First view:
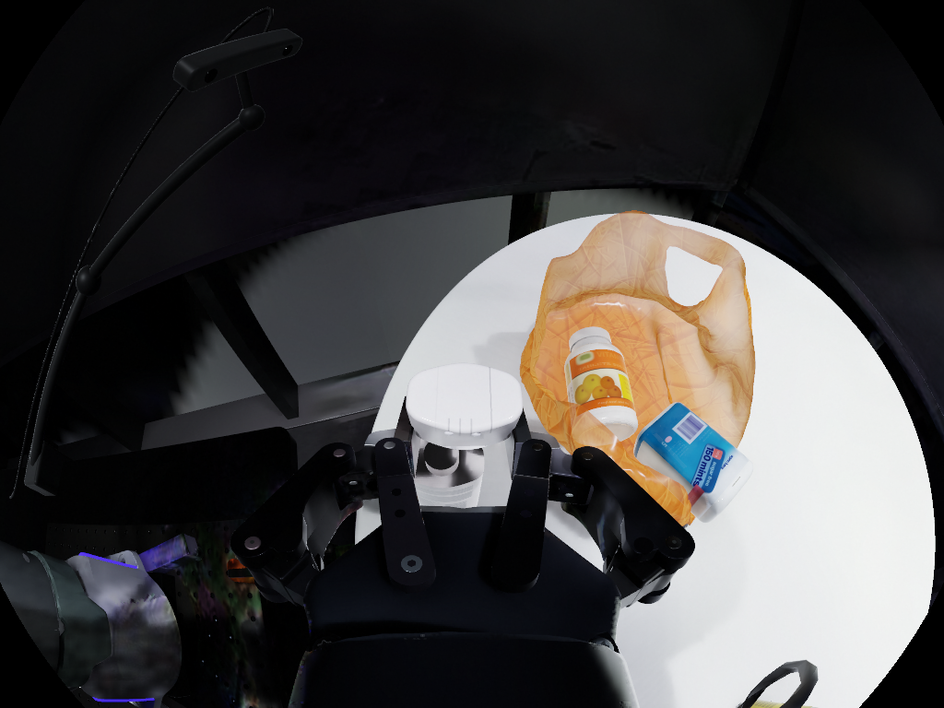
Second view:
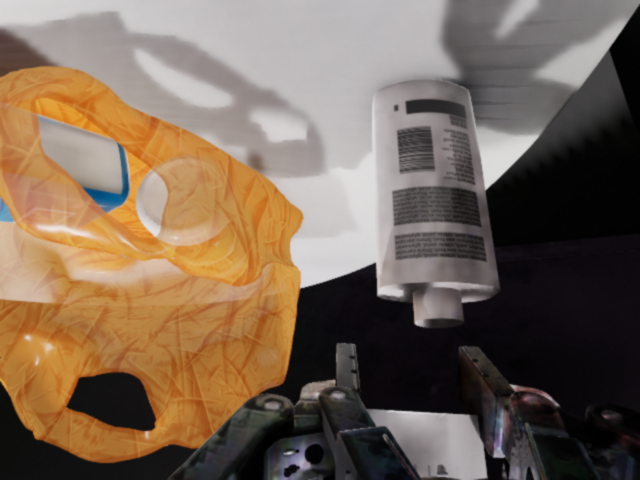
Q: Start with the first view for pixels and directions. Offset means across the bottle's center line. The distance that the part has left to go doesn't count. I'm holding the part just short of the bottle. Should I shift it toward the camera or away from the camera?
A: I should shift it toward the camera.
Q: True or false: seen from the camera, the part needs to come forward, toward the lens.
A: True
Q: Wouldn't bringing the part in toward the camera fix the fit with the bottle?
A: Yes
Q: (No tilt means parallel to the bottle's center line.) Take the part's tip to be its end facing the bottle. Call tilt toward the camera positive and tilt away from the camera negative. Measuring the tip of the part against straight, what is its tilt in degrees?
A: -2°
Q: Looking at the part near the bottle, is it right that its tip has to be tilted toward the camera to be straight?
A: Yes
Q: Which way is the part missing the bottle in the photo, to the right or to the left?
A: It's missing it to the right.
